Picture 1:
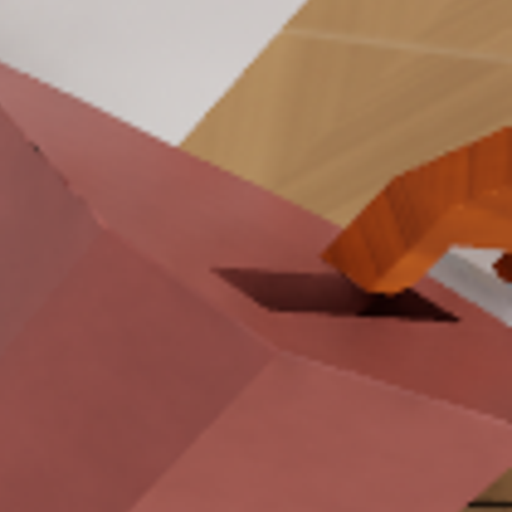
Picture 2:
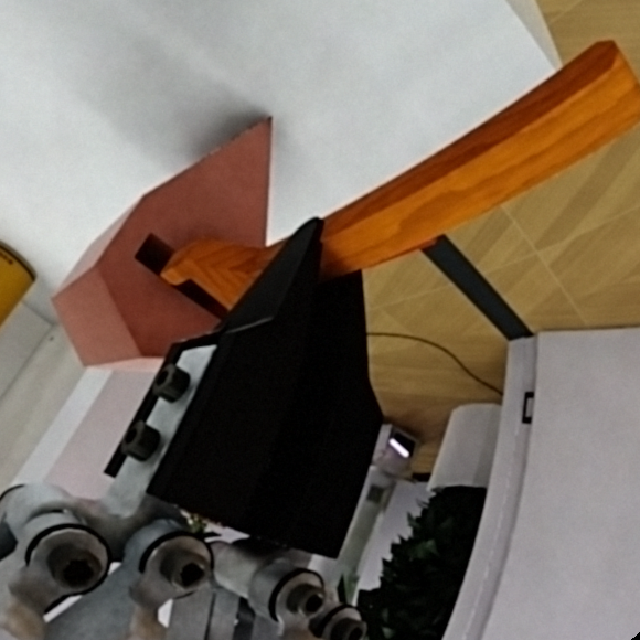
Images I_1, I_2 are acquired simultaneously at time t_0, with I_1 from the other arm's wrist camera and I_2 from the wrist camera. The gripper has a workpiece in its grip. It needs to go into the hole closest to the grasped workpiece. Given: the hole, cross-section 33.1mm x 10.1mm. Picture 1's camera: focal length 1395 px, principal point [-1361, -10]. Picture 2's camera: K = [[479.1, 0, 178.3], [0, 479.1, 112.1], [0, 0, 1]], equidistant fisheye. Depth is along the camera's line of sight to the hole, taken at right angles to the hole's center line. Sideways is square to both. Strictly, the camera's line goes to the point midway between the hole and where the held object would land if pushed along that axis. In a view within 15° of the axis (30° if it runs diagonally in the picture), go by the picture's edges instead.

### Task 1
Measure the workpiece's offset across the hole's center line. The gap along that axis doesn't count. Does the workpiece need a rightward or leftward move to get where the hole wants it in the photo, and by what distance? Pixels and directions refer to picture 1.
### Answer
Leftward, 8 mm
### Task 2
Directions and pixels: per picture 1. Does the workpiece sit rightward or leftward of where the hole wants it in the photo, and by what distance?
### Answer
Rightward, 8 mm
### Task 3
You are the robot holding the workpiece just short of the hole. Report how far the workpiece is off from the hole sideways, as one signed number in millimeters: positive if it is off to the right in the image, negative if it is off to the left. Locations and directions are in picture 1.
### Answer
+8 mm
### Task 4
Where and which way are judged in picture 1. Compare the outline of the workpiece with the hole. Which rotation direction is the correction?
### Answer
Counterclockwise
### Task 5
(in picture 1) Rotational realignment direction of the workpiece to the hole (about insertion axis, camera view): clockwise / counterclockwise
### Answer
counterclockwise
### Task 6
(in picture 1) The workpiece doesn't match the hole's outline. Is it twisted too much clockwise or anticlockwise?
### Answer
clockwise
